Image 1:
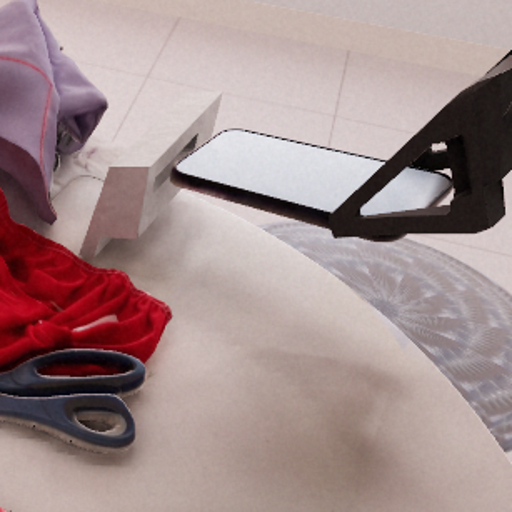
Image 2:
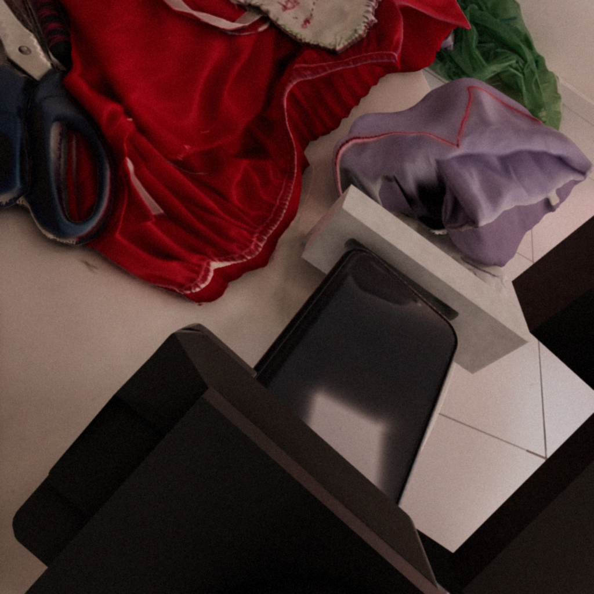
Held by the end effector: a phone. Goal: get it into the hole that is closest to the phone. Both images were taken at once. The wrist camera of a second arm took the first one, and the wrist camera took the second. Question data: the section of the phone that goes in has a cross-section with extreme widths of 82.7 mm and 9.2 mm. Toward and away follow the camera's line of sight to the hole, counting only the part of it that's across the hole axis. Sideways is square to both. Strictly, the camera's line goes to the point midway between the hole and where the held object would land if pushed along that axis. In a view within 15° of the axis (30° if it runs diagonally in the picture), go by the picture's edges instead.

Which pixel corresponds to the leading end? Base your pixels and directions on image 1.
(194, 153)
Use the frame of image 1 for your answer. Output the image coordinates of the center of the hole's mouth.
(175, 162)
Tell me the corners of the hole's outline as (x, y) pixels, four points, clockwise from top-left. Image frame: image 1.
(198, 131), (194, 149), (151, 195), (155, 178)
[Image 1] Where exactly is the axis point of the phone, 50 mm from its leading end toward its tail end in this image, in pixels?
(258, 169)
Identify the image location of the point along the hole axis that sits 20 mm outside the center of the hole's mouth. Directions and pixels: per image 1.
(203, 162)
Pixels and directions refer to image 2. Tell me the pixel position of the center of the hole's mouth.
(401, 281)
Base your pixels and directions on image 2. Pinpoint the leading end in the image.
(406, 288)
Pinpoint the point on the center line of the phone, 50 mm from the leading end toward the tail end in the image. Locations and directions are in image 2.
(375, 345)
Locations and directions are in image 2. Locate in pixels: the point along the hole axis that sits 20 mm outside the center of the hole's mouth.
(398, 302)
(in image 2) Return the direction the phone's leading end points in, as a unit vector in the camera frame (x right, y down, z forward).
[0.48, -0.58, 0.66]
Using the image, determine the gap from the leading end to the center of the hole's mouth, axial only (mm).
11.5 mm
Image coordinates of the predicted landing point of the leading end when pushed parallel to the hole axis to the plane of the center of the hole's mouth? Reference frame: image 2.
(408, 276)
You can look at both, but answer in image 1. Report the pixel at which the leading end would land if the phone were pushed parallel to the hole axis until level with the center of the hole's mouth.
(178, 153)
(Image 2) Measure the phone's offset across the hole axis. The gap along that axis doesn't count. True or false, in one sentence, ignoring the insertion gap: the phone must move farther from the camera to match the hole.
True, it must move farther from the camera.
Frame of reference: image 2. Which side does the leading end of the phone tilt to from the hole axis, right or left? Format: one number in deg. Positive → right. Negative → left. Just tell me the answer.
13.1
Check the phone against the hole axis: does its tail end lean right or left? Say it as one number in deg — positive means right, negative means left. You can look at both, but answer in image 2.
-13.1
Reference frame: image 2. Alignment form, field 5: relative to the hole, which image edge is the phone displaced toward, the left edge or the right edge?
Right edge
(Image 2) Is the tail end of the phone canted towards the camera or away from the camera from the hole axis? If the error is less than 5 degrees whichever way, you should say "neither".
neither
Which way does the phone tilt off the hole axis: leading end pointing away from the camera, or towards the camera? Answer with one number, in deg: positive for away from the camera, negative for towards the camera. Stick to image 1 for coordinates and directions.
7.8
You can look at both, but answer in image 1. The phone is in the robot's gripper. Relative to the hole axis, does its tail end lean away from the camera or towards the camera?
Towards
